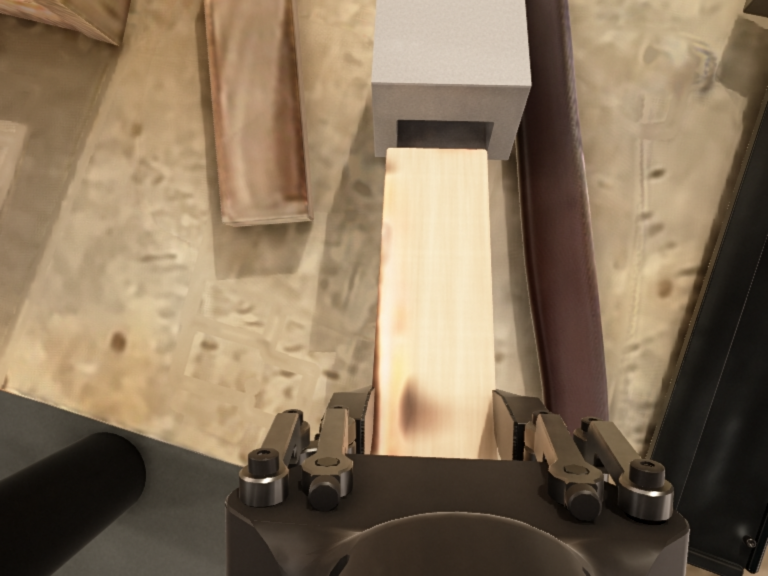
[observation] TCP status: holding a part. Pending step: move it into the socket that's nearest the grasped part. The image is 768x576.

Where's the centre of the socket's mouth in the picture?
(443, 136)

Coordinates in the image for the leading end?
(435, 163)

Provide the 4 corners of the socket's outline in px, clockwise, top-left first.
(396, 119), (494, 121), (487, 152), (396, 149)

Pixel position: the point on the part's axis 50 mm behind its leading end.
(434, 252)

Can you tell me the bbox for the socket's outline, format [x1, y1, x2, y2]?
[396, 119, 494, 152]

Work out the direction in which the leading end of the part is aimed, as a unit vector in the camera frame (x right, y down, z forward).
[0.05, -0.89, 0.45]

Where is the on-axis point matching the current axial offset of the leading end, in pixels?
(443, 168)

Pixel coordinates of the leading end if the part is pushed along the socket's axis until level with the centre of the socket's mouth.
(435, 130)

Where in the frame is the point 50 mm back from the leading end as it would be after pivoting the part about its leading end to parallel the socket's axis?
(435, 255)

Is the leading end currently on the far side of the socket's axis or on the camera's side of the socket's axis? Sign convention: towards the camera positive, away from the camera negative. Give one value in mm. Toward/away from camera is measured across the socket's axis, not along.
4.5

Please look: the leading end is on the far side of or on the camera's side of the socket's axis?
camera's side

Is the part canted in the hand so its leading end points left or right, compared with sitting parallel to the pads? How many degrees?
right, 1.0°

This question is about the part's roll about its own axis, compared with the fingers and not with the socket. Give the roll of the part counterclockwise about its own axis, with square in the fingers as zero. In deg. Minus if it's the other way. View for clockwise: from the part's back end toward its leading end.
0.0

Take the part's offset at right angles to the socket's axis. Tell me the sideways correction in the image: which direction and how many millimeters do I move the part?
Right, 3.8 mm

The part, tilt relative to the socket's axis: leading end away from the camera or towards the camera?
away

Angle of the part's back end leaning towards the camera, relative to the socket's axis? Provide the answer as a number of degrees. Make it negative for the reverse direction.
3.7

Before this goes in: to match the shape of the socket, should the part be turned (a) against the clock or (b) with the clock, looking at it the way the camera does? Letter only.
b

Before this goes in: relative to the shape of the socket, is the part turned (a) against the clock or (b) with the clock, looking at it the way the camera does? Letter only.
a

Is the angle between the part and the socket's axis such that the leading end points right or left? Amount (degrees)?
right, 0.4°

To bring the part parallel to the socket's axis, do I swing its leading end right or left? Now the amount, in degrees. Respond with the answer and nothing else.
left, 0.4°

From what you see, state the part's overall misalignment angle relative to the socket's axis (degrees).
3.8°
